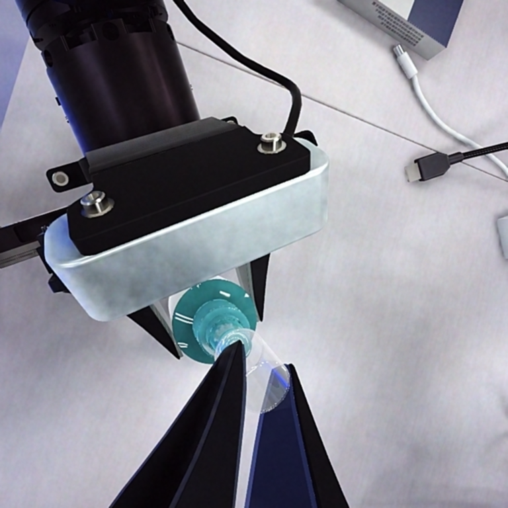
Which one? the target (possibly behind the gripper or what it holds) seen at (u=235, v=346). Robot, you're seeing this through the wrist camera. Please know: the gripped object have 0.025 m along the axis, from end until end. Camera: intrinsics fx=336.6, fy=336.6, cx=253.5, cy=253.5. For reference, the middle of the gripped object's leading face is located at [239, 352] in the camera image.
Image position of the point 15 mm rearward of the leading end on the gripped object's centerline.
[253, 372]
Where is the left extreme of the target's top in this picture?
[217, 348]
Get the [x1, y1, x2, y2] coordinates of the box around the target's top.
[217, 328, 252, 364]
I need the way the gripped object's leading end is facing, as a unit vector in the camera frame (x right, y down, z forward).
[-0.37, -0.20, 0.91]
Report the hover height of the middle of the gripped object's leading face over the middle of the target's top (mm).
3.9
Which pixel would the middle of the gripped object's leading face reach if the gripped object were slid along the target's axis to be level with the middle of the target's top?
[237, 349]
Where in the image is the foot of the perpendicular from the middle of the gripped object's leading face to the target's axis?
[237, 349]
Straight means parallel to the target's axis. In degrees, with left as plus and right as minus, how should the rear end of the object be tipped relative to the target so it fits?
+7°
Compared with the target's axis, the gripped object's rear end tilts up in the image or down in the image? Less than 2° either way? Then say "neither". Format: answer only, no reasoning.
down
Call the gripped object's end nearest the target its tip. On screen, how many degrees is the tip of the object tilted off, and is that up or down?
10°, up
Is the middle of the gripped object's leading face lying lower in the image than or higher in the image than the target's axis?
lower
